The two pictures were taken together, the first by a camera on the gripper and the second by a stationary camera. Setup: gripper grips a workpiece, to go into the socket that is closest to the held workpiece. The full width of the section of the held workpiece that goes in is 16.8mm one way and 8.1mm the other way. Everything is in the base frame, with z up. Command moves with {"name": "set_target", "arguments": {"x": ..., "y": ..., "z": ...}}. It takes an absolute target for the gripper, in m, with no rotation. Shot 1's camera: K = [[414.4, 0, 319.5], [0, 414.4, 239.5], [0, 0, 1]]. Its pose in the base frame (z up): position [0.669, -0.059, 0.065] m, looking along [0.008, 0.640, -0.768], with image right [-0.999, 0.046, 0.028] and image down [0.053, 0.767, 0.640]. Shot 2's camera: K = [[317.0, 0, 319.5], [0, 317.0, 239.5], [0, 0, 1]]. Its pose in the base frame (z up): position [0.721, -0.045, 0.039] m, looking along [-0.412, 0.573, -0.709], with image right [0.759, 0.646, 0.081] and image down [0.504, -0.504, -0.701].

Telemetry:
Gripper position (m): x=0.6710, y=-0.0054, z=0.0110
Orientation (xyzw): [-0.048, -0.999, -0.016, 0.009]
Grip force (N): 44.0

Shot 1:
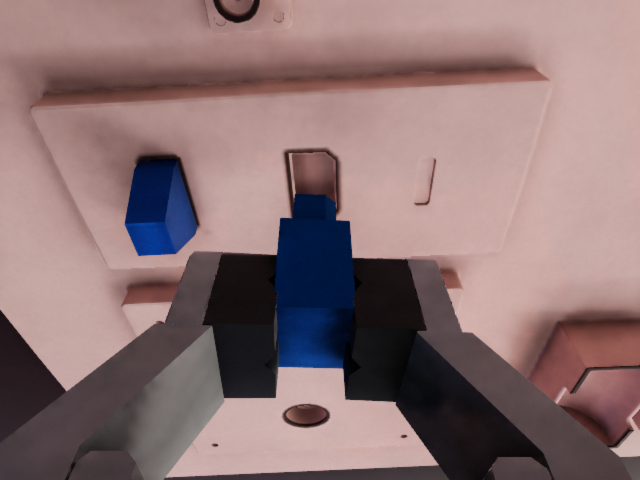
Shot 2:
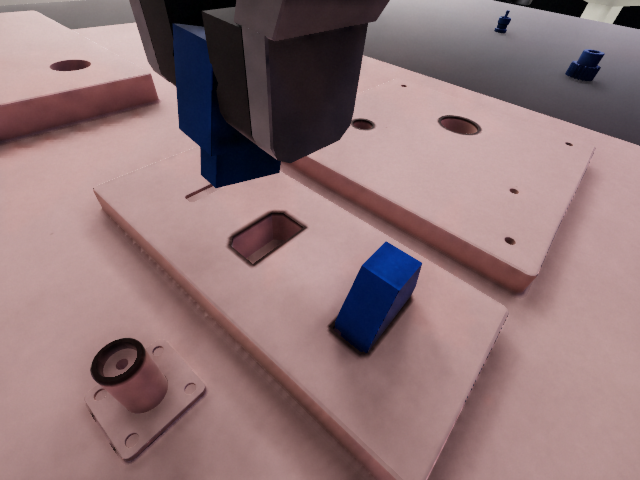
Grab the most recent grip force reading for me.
44.0 N

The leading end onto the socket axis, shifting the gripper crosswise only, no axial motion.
{"name": "set_target", "arguments": {"x": 0.6710, "y": 0.0013, "z": 0.0110}}

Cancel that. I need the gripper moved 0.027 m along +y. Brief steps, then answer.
Now at x=0.6710, y=-0.0054, z=0.0110
Move by x=0.0000, y=0.0270, z=0.0000
x: 0.6710 + 0.0000 = 0.6710
y: -0.0054 + 0.0270 = 0.0216
z: 0.0110 + 0.0000 = 0.0110
=> {"name": "set_target", "arguments": {"x": 0.6710, "y": 0.0216, "z": 0.0110}}
